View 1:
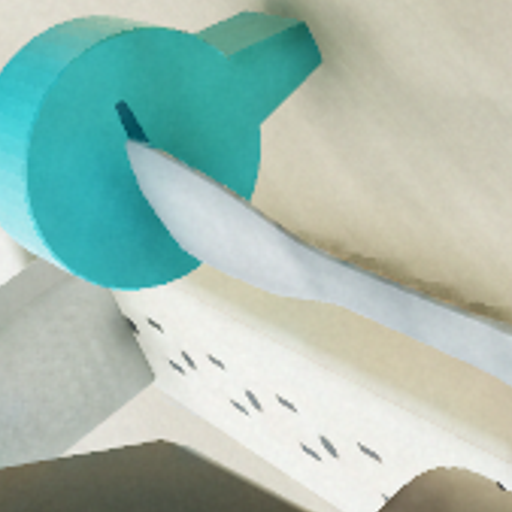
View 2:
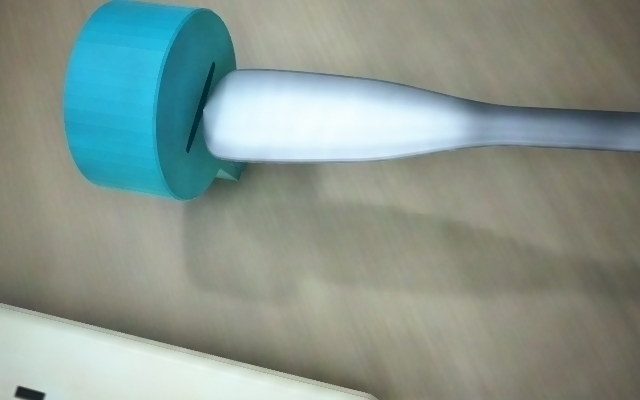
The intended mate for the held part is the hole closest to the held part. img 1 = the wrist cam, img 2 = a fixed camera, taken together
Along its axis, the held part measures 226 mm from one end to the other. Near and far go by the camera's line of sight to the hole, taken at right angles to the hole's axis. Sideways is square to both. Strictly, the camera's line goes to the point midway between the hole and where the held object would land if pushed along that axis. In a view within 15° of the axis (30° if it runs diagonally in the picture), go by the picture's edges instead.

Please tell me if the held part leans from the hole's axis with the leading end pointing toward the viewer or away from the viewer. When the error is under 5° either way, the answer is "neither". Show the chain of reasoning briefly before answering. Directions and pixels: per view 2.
If it were straight, the held part would be seen about 66° from end-on
It's seen about 65° from end-on
Its tail end leans 66 - 65 = 1° toward the viewer, so its leading end points away from the viewer
Answer: neither

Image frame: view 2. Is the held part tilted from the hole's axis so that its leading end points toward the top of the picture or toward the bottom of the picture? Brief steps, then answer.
Leading end at x=204, y=111
50 mm back along its center line: x=425, y=128
If it were straight, that would be at x=424, y=142
The difference has a component of 14.3 px toward the top of the picture
At about 4.83 px/mm, that's 14.3 / 4.83 = 3.0 mm
Its tail end leans asin(3.0 / 50) = 3° that way, so its leading end points toward the bottom of the picture
Answer: Down

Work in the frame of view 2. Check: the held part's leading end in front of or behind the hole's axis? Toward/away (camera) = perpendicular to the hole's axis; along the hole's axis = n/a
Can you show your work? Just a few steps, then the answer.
View 2: leading end at x=204, y=111, hole at x=201, y=106
View 1: leading end at x=145, y=188, hole at x=149, y=159
Let g be the gap along the axis, d the offset away from view 2's camera, and s the offset downward in view 2
s ≈ 0.9 mm
In view 2 it looks 0.9 mm out along the axis: 0.91 g + 0.41 d = 0.9
In view 1 it looks 4.6 mm across the axis (down is positive): -0.97 d + 0.26 s = 4.6
Solving: g = 3.0 mm, d = -4.5 mm
Answer: In front

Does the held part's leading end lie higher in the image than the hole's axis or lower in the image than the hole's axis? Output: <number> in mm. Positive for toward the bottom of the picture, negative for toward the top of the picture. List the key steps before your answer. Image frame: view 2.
Leading end at x=204, y=111, hole at x=201, y=106
Gap along the axis ≈ 3.0 mm
Pushed straight in, it lands at x=192, y=109
Its miss has a component of 3.7 px toward the bottom of the picture
Scale that way ≈ 4.38 px/mm
Offset = 3.7 / 4.38 = 0.8 mm
Answer: 0.8
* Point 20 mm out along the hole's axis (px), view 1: x=207, y=180
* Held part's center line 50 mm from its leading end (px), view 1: x=289, y=250
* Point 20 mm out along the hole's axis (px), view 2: x=282, y=118
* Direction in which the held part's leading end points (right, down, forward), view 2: [-0.96, -0.10, 0.27]
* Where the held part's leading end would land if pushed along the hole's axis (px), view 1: x=137, y=184

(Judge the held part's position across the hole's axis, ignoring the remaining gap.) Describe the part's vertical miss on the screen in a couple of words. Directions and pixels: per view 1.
Too far down

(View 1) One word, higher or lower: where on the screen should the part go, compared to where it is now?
higher
